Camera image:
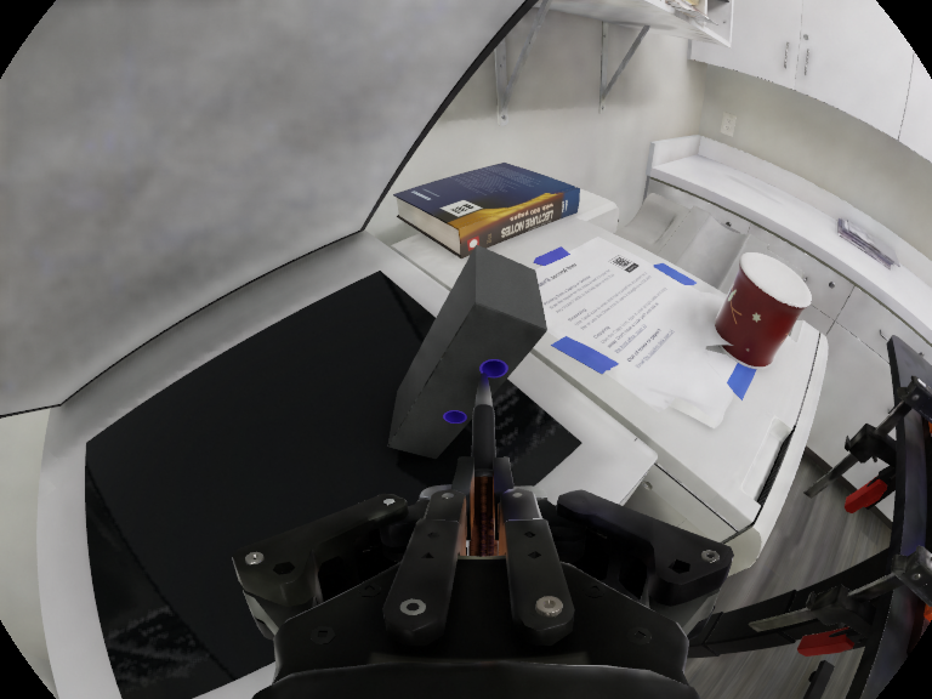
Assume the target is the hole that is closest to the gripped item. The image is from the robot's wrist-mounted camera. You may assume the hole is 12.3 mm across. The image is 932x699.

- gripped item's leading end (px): (483, 374)
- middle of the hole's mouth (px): (493, 368)
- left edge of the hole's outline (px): (481, 369)
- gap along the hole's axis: 2 mm
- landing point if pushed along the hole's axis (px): (483, 371)

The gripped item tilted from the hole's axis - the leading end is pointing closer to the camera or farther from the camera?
closer

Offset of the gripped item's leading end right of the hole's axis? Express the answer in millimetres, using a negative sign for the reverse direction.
-5

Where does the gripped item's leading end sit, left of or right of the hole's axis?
left

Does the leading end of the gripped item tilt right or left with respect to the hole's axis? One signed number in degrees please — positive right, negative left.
0

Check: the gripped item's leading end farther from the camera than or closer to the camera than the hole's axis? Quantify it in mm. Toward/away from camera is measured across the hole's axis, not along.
farther, 2 mm

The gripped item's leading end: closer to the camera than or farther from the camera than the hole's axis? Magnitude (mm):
farther, 2 mm
